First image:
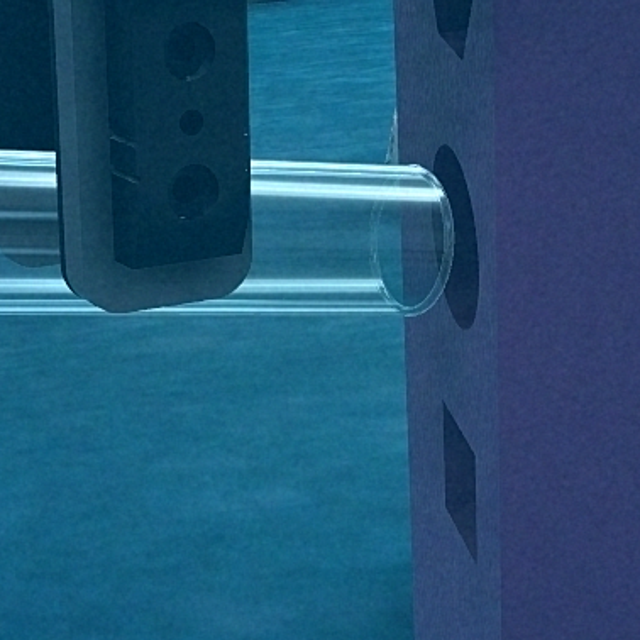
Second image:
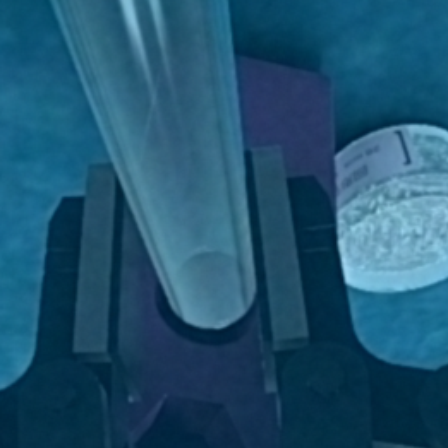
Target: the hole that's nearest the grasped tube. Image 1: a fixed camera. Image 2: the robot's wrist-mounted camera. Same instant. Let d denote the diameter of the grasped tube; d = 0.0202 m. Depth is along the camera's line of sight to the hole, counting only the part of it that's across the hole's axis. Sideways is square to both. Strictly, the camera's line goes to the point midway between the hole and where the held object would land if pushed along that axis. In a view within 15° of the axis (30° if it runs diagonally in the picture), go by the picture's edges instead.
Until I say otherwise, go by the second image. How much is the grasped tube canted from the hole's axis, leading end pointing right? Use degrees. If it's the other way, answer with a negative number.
12
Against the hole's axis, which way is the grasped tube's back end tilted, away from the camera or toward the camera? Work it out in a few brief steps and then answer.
Leading end at (211, 287)
50 mm back along its center line: (187, 191)
If it were straight, that would be at (274, 142)
The difference has a component of 64.3 px toward the camera
At about 4.14 px/mm, that's 64.3 / 4.14 = 15.5 mm
Its back end leans asin(15.5 / 50) = 18° that way, so its leading end points away from the camera
So: toward
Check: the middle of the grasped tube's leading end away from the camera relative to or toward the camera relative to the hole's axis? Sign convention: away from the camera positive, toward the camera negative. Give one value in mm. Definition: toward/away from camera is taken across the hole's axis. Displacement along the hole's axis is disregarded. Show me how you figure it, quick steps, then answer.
The second image: leading end at (211, 287), hole at (207, 298)
The first image: leading end at (414, 240), hole at (454, 237)
Let g be the gap along the axis, d the offset away from the second image's camera, and s the offset to the right in the second image
s ≈ -0.2 mm
In the second image it looks 2.7 mm out along the axis: 0.55 g + 0.83 d = 2.7
In the first image it looks 5.4 mm out along the axis: 0.97 g + 0.14 d + 0.18 s = 5.4
Solving: g = 5.7 mm, d = -0.5 mm
So: -0.5
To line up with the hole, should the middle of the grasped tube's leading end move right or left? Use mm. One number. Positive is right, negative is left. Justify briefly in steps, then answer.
Leading end at (211, 287), hole at (207, 298)
Gap along the axis ≈ 5.6 mm
Pushed straight in, it lands at (205, 299)
Its miss has a component of 1.0 px left
Scale that way ≈ 4.29 px/mm
Offset = 1.0 / 4.29 = 0.2 mm
So: 0.2
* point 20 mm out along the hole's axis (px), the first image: (308, 255)
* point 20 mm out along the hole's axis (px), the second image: (228, 251)
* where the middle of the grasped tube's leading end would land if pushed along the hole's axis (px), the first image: (454, 235)
